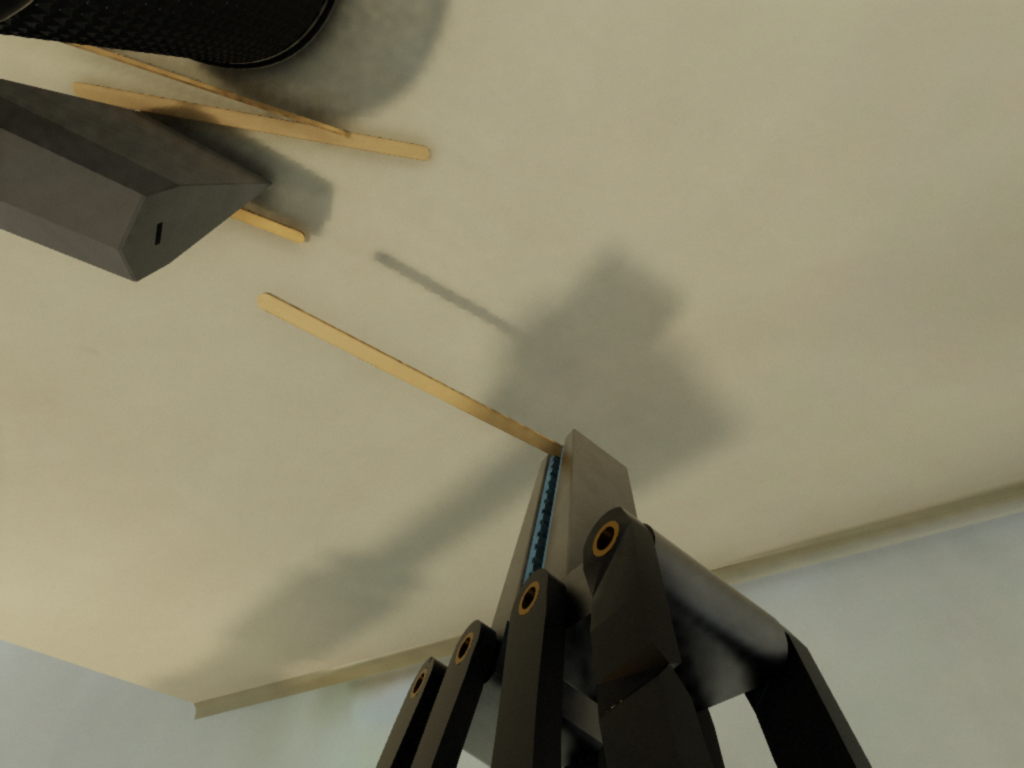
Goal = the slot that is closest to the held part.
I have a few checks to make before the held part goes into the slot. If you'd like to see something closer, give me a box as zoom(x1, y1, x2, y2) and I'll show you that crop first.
zoom(100, 120, 380, 400)
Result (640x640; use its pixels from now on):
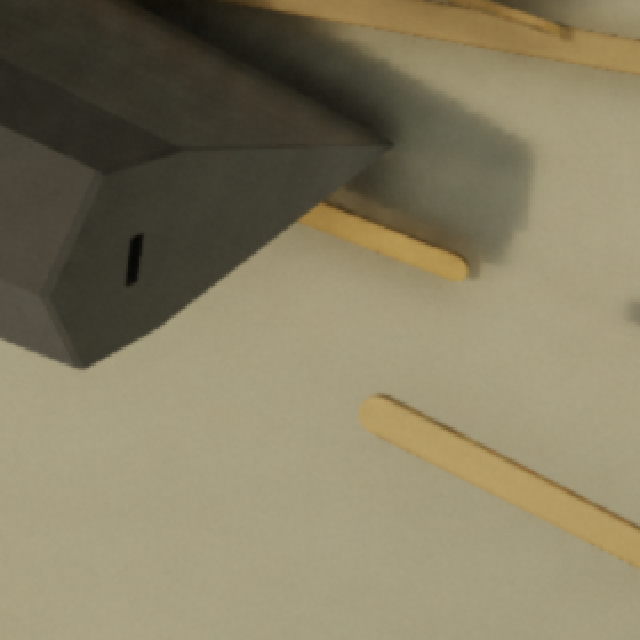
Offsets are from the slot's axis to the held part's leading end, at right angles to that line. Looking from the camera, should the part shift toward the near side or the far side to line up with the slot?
Near side
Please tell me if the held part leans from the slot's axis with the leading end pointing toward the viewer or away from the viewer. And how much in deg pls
Away, 4°
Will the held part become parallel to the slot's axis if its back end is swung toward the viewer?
No
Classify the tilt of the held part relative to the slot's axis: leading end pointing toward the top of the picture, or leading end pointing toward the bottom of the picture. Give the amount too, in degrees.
Up, 5°
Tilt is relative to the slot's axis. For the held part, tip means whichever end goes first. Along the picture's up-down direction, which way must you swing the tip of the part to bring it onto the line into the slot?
Downward
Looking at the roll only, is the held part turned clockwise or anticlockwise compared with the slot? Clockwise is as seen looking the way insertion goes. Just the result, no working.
Clockwise
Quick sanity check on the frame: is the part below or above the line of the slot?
Below
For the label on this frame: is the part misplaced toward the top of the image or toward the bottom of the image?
Bottom
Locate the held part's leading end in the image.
(362, 405)
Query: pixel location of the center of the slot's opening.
(134, 260)
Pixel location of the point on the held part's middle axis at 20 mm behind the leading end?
(532, 492)
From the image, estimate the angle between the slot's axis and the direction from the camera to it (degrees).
68°
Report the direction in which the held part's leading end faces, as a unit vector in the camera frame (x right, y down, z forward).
[-0.83, -0.46, -0.32]
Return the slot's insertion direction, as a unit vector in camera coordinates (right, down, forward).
[-0.84, -0.38, -0.38]
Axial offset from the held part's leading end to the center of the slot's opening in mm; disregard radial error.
22.1 mm
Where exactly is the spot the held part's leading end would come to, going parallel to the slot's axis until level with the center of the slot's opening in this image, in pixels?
(131, 307)
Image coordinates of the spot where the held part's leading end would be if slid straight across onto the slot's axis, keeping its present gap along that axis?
(371, 365)
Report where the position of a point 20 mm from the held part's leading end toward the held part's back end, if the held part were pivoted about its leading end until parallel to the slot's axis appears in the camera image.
(539, 480)
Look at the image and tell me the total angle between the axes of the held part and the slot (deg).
6°
